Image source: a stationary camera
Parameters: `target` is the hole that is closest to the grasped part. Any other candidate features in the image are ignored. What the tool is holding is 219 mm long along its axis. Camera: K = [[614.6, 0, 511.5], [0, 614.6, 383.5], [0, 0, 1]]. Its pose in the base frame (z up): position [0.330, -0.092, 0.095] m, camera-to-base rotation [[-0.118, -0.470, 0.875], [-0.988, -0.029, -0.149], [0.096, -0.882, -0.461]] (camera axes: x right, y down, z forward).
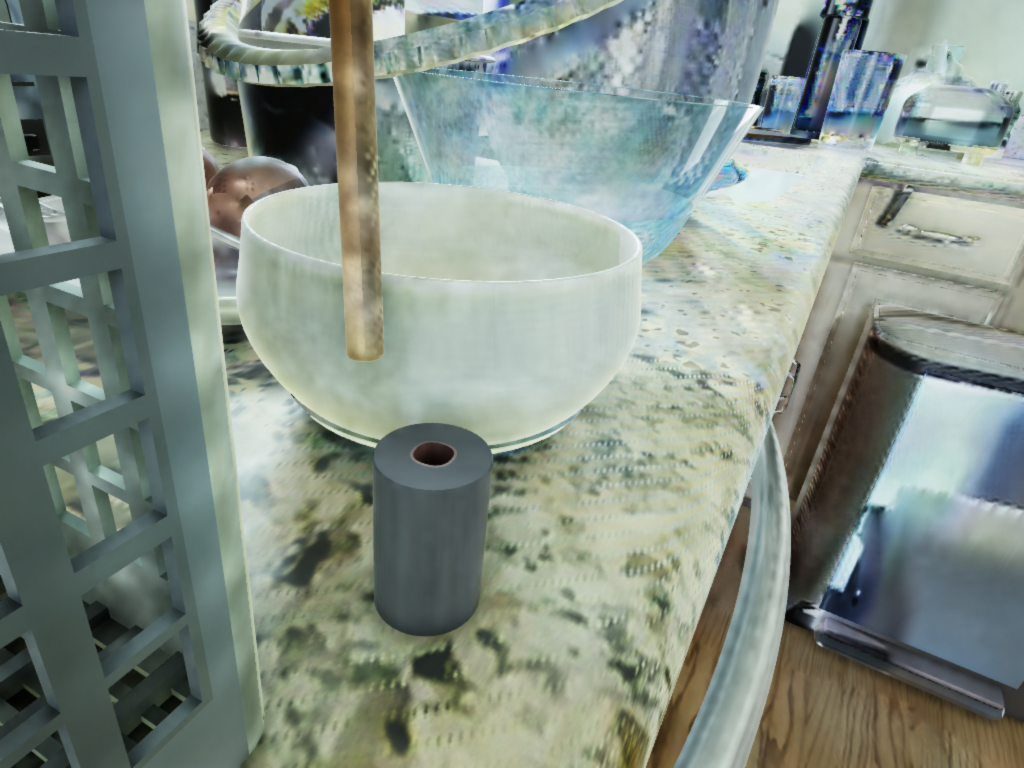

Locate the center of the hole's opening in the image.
(433, 453)

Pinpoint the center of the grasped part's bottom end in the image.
(365, 359)

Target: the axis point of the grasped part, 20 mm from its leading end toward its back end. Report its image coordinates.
(359, 220)

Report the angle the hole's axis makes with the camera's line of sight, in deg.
55.6°

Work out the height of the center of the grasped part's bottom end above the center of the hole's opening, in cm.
2.1 cm

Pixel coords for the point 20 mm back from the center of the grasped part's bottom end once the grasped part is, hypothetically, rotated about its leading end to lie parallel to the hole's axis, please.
(363, 224)

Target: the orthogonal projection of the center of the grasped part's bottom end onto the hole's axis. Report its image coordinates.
(438, 346)

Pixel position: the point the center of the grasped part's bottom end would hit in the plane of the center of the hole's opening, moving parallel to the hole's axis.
(367, 472)

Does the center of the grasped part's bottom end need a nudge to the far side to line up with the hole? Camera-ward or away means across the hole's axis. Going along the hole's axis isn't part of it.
yes

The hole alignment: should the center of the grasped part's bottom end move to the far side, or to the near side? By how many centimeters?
far side, 0.5 cm

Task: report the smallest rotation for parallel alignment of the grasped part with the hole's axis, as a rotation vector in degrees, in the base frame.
[3, -13, 0]

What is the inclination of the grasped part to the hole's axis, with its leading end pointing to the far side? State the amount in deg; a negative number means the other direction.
-13.4

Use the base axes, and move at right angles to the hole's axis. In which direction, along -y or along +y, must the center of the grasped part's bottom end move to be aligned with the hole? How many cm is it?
-y, 1.1 cm

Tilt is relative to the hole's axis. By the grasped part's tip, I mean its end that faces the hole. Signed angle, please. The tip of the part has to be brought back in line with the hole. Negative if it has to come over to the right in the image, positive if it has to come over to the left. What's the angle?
2.4°
